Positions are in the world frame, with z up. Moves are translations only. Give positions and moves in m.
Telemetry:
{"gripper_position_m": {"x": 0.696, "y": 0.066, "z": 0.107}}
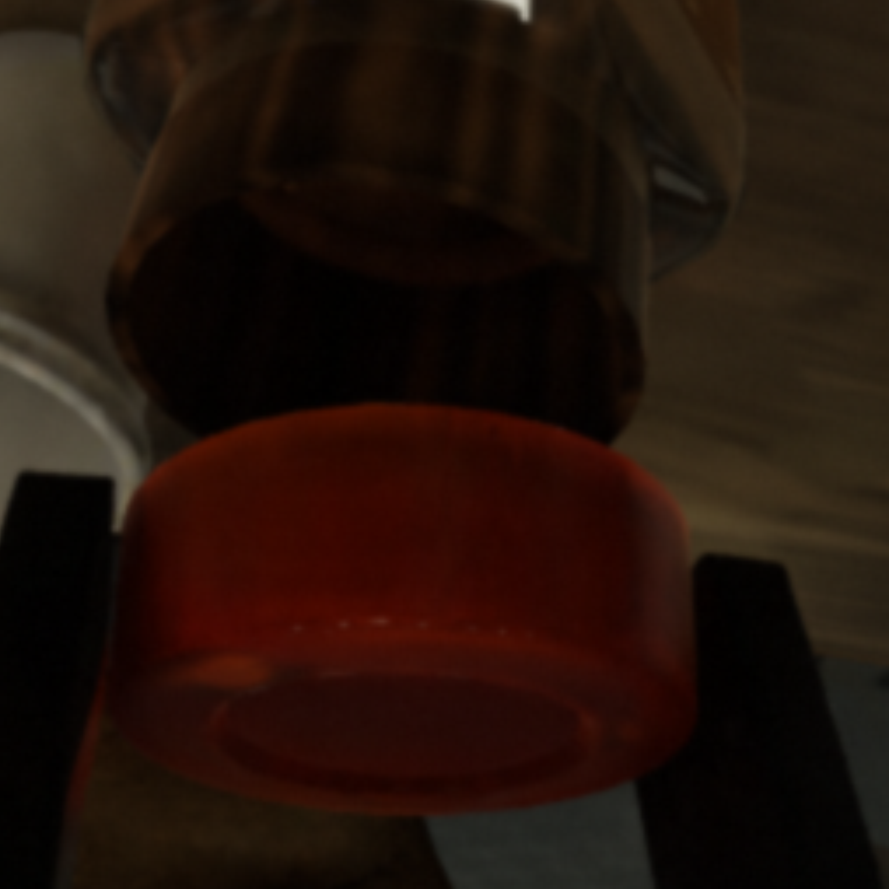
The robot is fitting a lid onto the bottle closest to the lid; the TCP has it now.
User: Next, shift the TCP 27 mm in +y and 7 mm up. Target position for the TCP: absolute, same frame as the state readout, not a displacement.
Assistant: {"x": 0.696, "y": 0.093, "z": 0.114}
